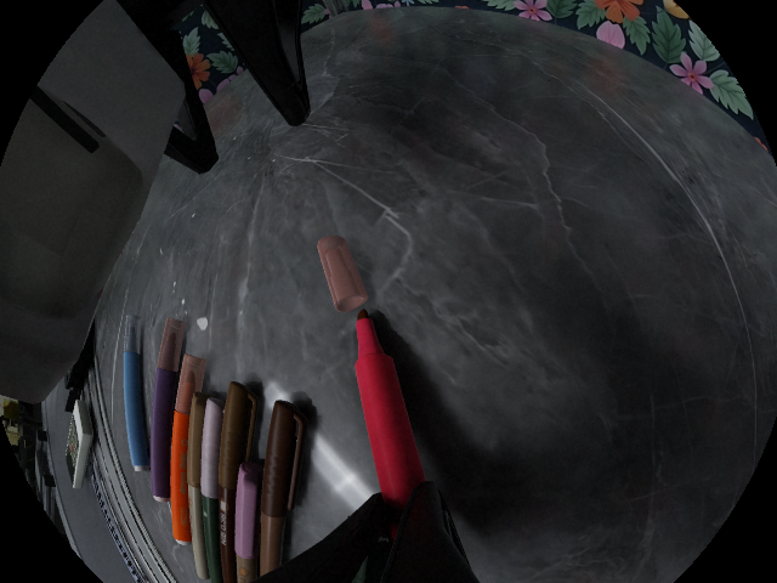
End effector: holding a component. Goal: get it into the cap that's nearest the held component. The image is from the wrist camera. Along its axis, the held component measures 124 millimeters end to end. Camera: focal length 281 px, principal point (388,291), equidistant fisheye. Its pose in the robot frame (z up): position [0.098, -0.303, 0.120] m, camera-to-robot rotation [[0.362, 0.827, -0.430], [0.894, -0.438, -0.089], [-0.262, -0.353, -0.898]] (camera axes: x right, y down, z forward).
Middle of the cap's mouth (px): (351,303)
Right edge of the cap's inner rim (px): (362,299)
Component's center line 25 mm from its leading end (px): (372,358)
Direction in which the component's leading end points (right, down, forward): [-0.22, -0.74, 0.64]
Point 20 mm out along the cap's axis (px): (366,344)
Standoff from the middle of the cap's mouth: 4.2 mm
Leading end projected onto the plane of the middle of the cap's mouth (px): (359,301)
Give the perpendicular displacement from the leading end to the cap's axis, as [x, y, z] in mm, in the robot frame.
[0.0, -3.5, 1.7]
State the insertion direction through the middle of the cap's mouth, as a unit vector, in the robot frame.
[-1.00, 0.00, 0.01]
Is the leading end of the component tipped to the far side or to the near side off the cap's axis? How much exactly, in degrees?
14.0 degrees to the far side
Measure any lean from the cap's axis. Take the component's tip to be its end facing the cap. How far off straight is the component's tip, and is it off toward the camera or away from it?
14.0°, away from the camera
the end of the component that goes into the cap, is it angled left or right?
right
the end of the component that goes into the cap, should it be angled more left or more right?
left
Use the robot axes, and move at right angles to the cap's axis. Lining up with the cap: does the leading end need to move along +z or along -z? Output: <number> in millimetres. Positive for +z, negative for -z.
1.7
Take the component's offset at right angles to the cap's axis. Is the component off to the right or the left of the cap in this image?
The right
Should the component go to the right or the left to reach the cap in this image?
The left
